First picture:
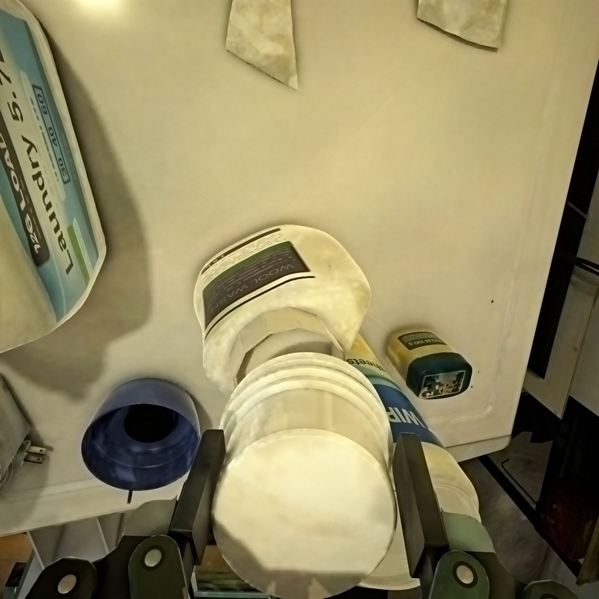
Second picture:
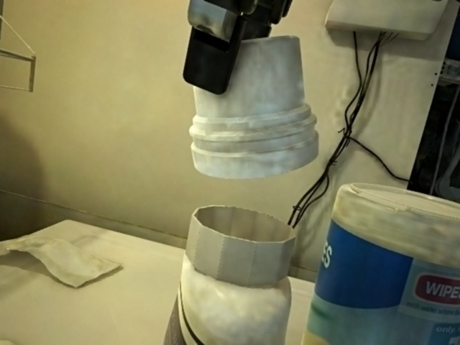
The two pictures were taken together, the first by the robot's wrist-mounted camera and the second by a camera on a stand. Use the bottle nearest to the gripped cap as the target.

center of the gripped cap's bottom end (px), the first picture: (303, 427)
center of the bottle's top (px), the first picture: (292, 378)
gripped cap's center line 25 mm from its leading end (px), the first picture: (303, 455)
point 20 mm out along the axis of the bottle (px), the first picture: (299, 400)
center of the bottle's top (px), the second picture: (243, 221)
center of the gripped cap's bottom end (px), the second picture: (254, 157)
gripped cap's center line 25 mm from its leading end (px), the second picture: (250, 116)
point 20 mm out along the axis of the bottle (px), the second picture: (249, 190)
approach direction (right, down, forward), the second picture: [-0.18, 0.97, 0.16]
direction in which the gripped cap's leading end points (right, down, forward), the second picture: [0.12, 0.94, 0.32]
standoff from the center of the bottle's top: 4.04 cm
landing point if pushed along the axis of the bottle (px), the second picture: (242, 222)
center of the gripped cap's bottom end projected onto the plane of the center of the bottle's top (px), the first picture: (287, 378)

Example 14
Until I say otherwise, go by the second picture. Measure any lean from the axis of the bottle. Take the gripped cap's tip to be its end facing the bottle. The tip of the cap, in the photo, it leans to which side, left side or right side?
right

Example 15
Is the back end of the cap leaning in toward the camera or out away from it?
toward

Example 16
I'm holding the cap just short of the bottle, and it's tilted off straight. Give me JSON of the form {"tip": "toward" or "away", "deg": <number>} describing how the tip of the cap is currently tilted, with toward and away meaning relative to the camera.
{"tip": "away", "deg": 11}

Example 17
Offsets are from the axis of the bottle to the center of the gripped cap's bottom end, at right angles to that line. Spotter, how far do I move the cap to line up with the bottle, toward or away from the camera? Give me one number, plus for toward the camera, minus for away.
-2.5 mm

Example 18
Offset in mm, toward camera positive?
2.5 mm

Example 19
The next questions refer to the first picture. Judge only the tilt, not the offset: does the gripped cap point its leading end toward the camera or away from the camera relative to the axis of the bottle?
away

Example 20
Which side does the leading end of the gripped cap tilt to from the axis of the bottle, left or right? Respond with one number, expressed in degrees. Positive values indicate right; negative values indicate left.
8

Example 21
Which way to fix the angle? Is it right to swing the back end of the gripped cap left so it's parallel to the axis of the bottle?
no
